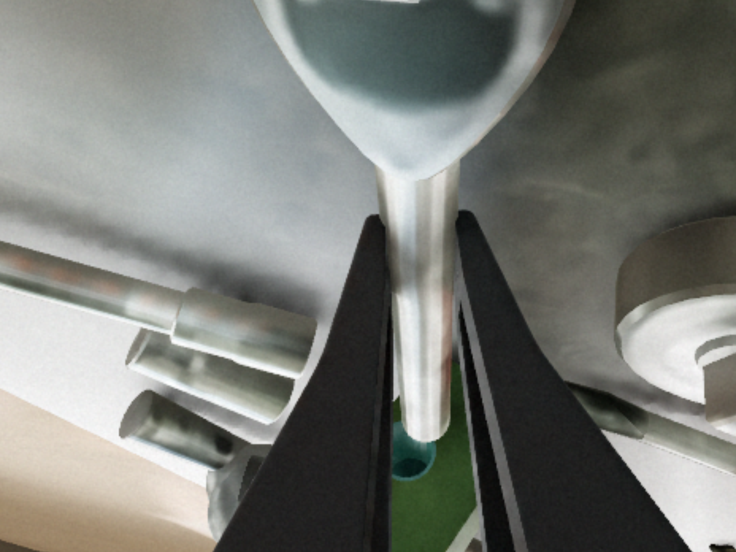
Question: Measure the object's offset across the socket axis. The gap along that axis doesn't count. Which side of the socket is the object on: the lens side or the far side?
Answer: the far side
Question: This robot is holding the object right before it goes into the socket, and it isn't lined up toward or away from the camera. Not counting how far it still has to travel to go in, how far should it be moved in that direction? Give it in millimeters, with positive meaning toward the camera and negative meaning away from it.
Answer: +4.4 mm
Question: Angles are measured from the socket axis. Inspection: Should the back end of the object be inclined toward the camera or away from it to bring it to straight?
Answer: The back end should be inclined 6° toward the camera.
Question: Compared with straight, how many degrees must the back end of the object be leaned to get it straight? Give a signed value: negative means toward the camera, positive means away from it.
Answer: -6°
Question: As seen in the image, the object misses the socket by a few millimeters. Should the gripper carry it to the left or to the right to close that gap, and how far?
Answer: To the left, 5.9 mm
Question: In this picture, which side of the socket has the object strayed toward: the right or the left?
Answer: It has strayed toward the right.
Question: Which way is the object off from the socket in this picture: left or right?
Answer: right
